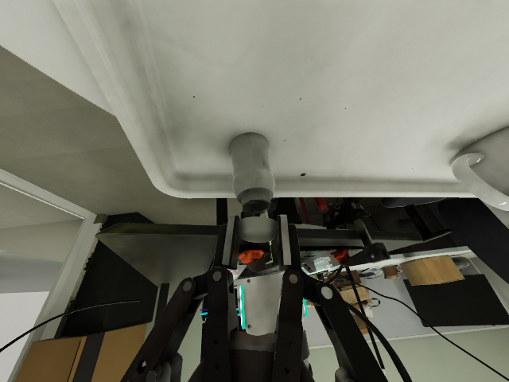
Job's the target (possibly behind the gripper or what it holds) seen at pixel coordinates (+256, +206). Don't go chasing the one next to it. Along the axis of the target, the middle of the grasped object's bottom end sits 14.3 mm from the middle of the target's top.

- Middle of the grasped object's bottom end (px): (258, 223)
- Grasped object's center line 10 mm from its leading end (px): (257, 236)
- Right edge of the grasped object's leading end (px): (277, 223)
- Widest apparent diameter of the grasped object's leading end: 39 px
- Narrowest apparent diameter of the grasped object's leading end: 12 px
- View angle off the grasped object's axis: 72 degrees
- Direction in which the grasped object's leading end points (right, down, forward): [0.03, -0.87, 0.48]
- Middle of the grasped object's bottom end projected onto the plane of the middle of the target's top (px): (256, 207)
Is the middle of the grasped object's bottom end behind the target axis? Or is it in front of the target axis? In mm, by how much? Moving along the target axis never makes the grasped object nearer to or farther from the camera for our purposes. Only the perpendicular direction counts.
1.6 mm behind
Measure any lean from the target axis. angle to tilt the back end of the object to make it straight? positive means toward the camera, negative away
+3°
